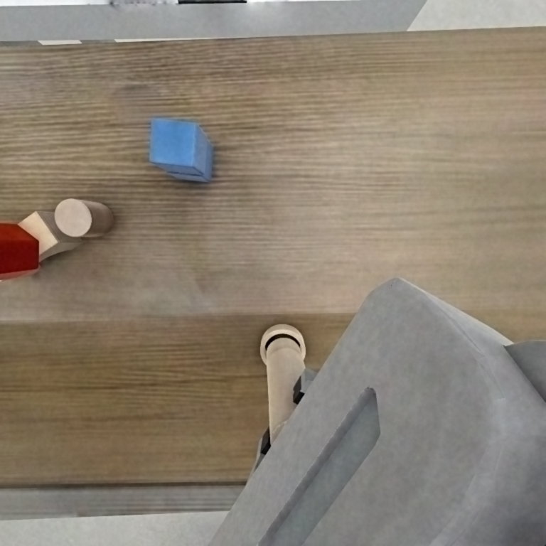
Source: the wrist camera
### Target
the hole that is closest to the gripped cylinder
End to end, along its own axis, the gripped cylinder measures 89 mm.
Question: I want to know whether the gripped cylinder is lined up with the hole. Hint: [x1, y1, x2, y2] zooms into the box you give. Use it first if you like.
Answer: [220, 320, 340, 440]
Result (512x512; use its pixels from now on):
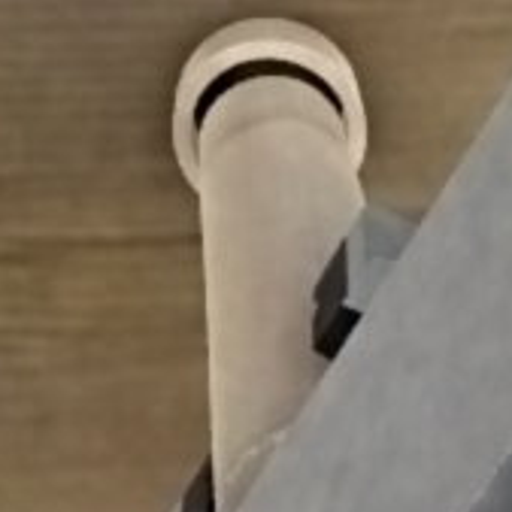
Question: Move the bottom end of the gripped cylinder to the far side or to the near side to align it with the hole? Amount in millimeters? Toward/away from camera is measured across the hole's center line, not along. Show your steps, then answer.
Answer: Leading end at (271, 141), hole at (269, 133)
Gap along the axis ≈ 7.5 mm
Pushed straight in, it lands at (270, 124)
Its miss has a component of 8.7 px to the near side
Scale that way ≈ 4.54 px/mm
Offset = 8.7 / 4.54 = 1.9 mm
Answer: 1.9 mm to the far side
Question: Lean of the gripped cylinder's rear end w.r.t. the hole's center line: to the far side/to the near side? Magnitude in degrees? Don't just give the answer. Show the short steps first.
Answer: Leading end at (271, 141)
50 mm back along its center line: (297, 308)
If it were straight, that would be at (280, 283)
The difference has a component of 26.3 px to the far side
At about 5.81 px/mm, that's 26.3 / 5.81 = 4.5 mm
Its rear end leans asin(4.5 / 50) = 5° that way, so its leading end points to the near side
Answer: 5° to the far side
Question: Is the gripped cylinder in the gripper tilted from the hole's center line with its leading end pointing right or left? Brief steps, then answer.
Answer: Leading end at (271, 141)
50 mm back along its center line: (297, 308)
If it were straight, that would be at (280, 283)
The difference has a component of 15.5 px right
At about 6.32 px/mm, that's 15.5 / 6.32 = 2.5 mm
Its rear end leans asin(2.5 / 50) = 3° that way, so its leading end points left
Answer: left
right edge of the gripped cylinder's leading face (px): (344, 135)
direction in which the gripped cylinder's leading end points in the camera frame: [-0.04, -0.24, 0.97]
